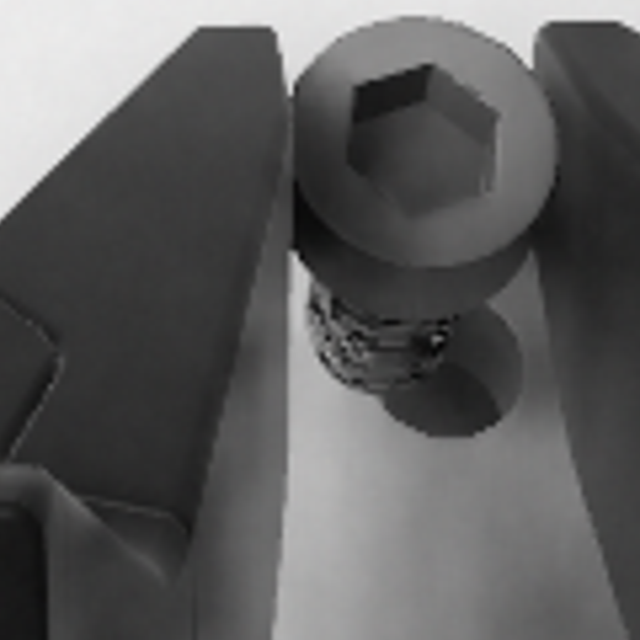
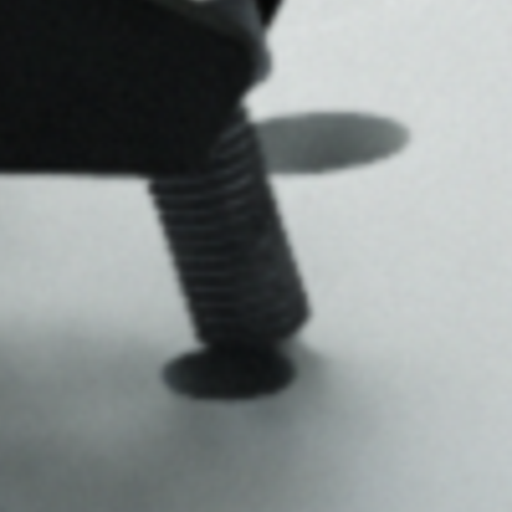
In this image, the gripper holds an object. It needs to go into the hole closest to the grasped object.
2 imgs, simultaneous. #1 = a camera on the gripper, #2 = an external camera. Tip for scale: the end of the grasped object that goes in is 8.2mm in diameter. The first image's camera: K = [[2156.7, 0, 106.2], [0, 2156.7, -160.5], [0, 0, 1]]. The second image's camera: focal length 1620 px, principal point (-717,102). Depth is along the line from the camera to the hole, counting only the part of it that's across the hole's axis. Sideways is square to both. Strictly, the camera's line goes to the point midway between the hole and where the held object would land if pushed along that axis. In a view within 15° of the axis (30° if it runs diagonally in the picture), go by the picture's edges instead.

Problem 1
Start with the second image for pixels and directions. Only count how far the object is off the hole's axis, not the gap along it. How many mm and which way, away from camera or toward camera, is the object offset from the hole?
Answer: 4 mm away from the camera.
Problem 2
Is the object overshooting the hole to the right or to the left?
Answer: right
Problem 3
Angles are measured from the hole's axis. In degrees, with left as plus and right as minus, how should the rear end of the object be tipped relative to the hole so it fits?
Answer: -7°
